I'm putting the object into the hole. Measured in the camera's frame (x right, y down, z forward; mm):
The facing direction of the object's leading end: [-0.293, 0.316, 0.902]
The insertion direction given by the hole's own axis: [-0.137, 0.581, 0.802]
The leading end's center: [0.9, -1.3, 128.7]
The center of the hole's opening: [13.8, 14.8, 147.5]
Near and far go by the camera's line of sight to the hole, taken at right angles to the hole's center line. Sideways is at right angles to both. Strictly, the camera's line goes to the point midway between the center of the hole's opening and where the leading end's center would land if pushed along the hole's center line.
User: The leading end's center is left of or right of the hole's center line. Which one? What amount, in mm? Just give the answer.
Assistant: left, 16.0 mm

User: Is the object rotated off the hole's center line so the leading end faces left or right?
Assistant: left

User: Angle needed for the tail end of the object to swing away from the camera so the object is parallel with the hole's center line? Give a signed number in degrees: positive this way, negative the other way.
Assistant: 13
